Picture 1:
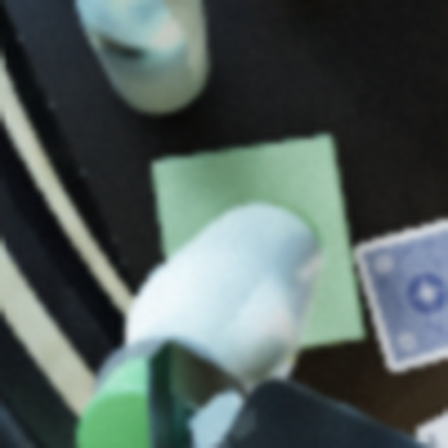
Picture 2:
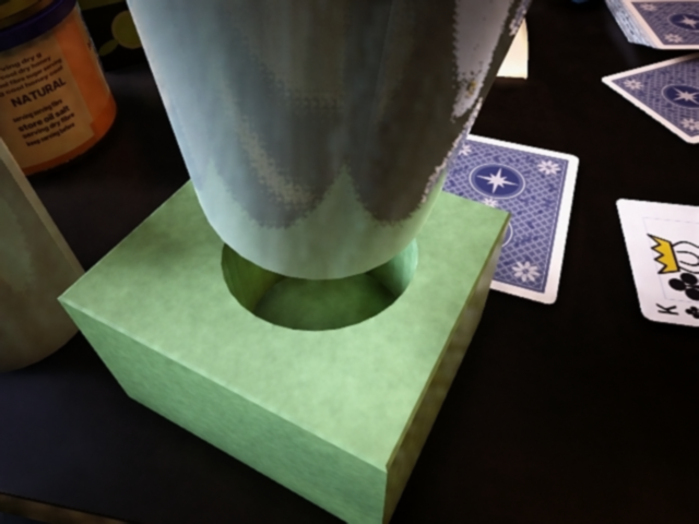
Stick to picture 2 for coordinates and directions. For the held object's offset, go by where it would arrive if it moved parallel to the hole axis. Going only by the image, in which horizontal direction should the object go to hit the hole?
Leftward

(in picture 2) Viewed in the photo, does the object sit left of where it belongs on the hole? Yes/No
No

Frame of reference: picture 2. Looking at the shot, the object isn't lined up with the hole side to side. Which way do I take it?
Left

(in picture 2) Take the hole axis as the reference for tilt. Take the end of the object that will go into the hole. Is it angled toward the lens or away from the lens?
Away from the lens

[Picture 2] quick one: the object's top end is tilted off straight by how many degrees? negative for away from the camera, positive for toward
+19°

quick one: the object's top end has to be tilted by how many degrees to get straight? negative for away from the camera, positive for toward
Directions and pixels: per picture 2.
-19°

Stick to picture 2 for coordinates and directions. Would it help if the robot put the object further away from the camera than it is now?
Yes

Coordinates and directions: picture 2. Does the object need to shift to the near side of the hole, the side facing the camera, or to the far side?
far

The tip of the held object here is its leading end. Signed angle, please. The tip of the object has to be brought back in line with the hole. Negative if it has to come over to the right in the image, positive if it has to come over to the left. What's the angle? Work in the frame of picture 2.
-4°
